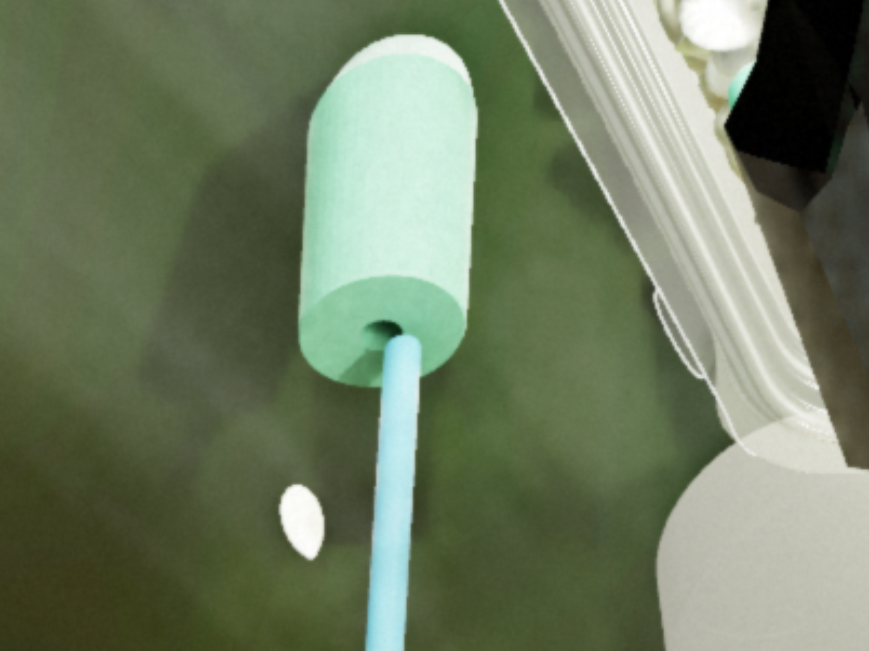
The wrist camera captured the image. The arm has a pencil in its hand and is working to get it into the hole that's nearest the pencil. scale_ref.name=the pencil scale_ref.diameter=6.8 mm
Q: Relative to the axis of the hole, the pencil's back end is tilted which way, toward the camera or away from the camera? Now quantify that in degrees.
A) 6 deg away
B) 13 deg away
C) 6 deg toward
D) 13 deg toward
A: C

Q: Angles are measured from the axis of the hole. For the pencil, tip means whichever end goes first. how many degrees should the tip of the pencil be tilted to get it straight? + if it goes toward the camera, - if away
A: +6°

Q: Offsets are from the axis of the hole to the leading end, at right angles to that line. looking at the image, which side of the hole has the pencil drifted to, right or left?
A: right

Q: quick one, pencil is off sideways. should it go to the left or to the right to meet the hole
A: to the left

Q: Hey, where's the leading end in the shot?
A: [403, 345]

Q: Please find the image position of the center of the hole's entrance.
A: [380, 335]

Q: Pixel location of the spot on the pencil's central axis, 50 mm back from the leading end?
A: [387, 598]

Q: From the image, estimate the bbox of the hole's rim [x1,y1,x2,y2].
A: [358, 320, 403, 350]

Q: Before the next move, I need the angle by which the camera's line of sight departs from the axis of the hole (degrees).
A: 56 deg

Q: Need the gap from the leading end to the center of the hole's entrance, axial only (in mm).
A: 2.1 mm

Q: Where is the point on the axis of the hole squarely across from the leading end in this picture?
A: [380, 346]

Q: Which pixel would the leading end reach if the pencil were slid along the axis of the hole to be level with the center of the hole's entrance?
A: [403, 334]

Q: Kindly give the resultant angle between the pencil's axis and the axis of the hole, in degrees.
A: 6 deg
